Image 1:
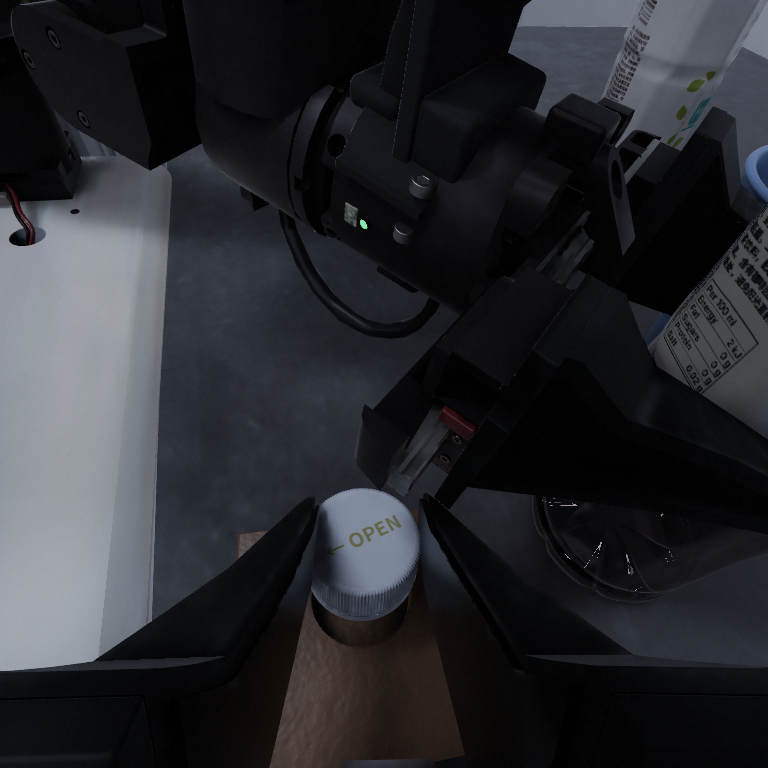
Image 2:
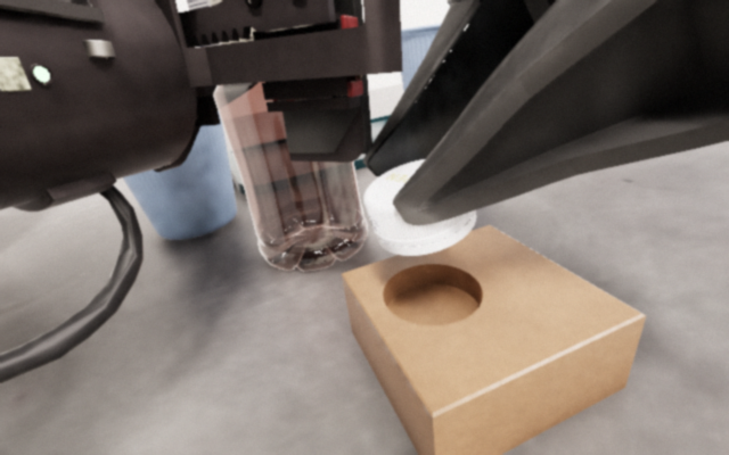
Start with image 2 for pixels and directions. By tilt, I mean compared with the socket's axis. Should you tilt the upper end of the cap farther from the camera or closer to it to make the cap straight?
farther
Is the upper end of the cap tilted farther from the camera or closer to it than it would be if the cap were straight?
closer
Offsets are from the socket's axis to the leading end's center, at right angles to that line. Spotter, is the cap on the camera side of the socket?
Yes
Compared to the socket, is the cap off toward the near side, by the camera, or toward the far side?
Toward the near side, 1 mm.
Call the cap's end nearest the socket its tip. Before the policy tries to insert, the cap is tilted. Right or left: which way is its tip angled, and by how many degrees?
Right, 11 degrees
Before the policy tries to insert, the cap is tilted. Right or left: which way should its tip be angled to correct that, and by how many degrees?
Left, 11 degrees
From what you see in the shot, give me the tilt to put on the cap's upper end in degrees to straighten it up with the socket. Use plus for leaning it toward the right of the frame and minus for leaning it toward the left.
11°
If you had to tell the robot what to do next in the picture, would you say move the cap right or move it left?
I'd say move it right.
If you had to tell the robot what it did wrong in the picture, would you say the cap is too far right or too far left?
I'd say it's too far left.
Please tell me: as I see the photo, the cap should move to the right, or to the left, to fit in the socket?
To the right
